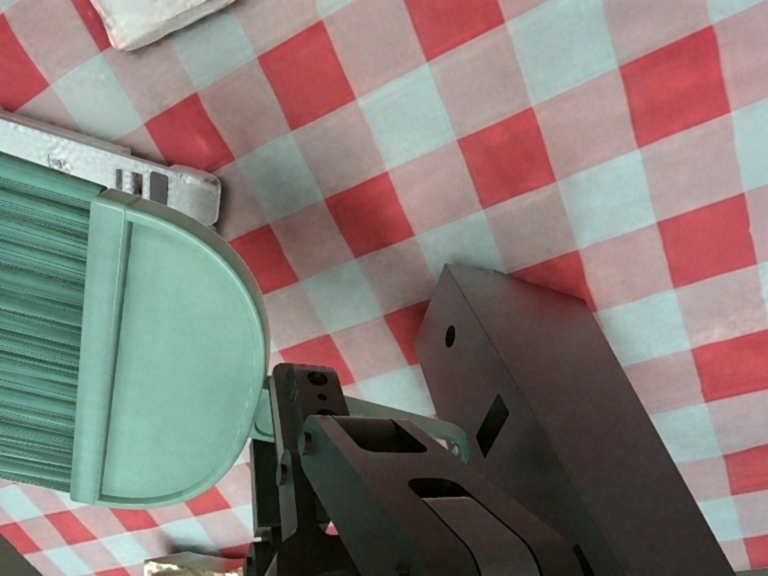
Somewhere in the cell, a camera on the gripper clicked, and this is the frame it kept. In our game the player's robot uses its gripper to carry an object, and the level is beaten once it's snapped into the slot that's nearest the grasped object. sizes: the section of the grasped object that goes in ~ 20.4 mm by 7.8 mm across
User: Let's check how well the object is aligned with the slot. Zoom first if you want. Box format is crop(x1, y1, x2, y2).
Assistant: crop(370, 300, 610, 540)
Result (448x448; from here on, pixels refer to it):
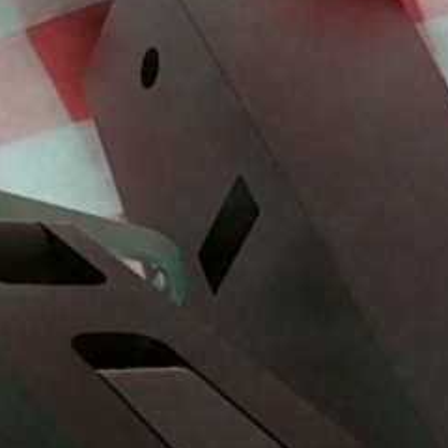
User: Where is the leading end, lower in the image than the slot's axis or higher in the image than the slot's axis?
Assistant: Lower
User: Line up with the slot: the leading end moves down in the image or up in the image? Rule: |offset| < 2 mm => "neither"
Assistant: Up
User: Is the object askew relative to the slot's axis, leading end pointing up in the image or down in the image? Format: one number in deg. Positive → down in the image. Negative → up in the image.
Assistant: 7
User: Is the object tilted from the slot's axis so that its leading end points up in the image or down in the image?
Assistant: Down
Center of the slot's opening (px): (226, 234)
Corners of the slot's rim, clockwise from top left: (239, 171), (260, 211), (214, 297), (196, 255)
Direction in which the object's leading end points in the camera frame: [0.94, 0.28, 0.18]
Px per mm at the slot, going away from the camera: 2.5
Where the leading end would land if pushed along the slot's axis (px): (225, 293)
